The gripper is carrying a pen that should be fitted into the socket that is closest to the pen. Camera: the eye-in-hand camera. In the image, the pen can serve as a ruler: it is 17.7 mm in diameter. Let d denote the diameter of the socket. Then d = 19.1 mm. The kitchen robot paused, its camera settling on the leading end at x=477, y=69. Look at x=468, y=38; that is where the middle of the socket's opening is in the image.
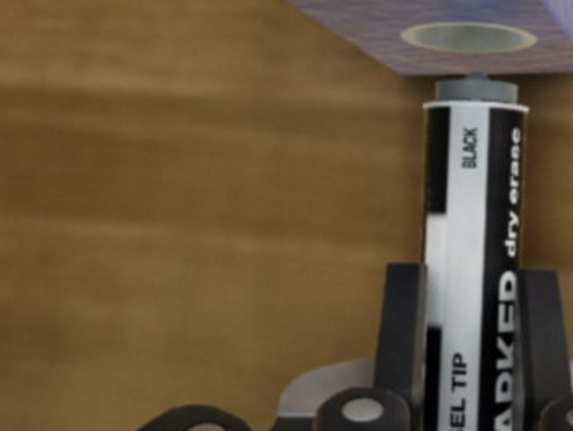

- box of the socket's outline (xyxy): [411, 24, 526, 50]
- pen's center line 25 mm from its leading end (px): x=471, y=218
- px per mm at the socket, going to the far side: 1.3
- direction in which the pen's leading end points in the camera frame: [0.03, -0.99, 0.14]
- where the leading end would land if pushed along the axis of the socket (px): x=478, y=46
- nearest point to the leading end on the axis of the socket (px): x=468, y=62
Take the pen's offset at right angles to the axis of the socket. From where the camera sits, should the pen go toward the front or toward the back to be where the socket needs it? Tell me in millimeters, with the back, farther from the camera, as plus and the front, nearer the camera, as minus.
-6.3 mm
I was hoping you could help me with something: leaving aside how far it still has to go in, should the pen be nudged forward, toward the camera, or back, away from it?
forward
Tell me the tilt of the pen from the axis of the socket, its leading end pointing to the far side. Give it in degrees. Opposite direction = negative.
-4
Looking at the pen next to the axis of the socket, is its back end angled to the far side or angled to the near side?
far side
